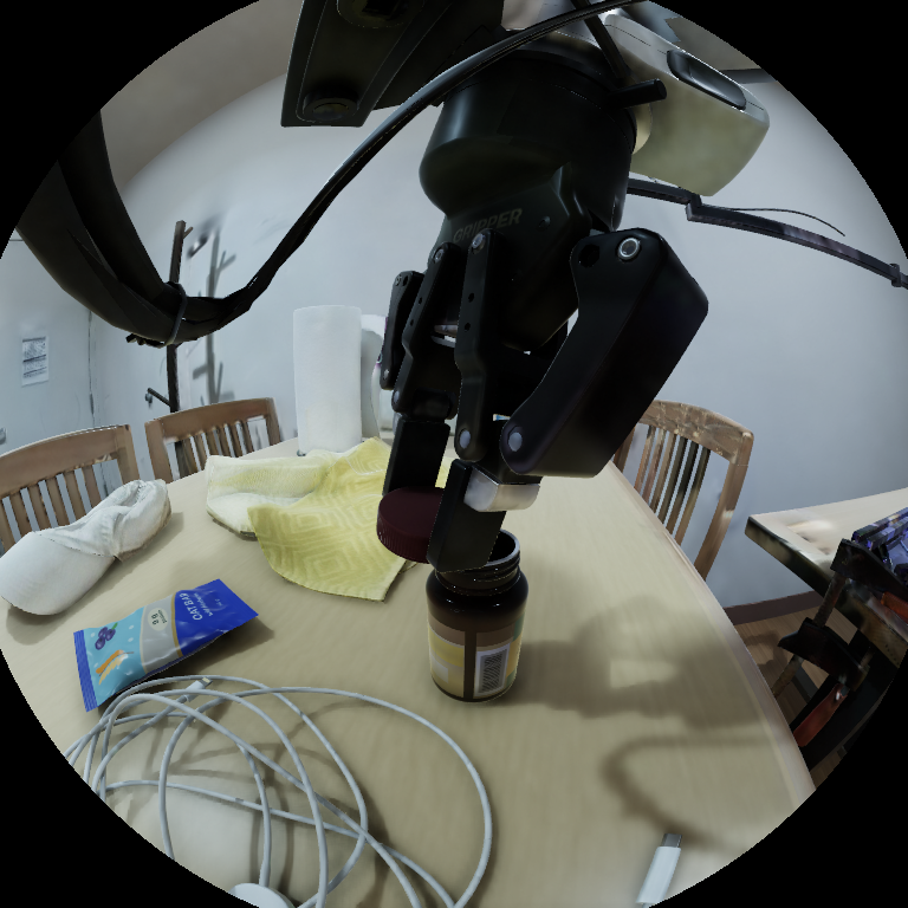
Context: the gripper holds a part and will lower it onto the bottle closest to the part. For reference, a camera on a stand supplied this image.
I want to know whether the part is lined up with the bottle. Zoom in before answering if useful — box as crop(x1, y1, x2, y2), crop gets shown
crop(280, 390, 600, 710)
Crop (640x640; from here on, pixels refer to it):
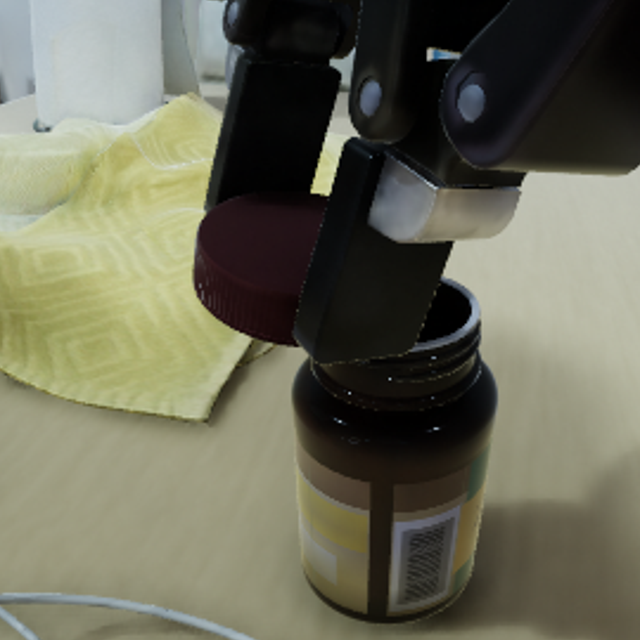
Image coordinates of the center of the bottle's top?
[397, 304]
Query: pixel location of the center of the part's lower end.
[298, 282]
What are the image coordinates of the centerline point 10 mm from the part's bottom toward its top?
[303, 239]
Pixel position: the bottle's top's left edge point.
[313, 305]
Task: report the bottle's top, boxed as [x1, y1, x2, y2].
[314, 269, 481, 349]
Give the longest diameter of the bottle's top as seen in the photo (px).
167 px
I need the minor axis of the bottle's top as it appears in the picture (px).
80 px
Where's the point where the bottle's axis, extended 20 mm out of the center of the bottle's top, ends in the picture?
[400, 218]
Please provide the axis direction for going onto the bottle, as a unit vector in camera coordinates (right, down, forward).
[0.00, 0.97, 0.24]
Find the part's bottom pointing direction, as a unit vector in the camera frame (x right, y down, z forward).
[-0.13, 0.93, 0.33]
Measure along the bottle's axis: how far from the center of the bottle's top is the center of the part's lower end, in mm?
9.5 mm
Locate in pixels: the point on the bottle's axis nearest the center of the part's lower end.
[399, 264]
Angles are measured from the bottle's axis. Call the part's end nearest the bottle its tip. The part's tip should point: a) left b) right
b
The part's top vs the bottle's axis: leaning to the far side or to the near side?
near side
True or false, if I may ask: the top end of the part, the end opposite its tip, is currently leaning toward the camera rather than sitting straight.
True
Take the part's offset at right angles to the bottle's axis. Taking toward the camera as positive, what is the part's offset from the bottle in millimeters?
8.3 mm
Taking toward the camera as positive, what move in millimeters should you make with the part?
-8.3 mm
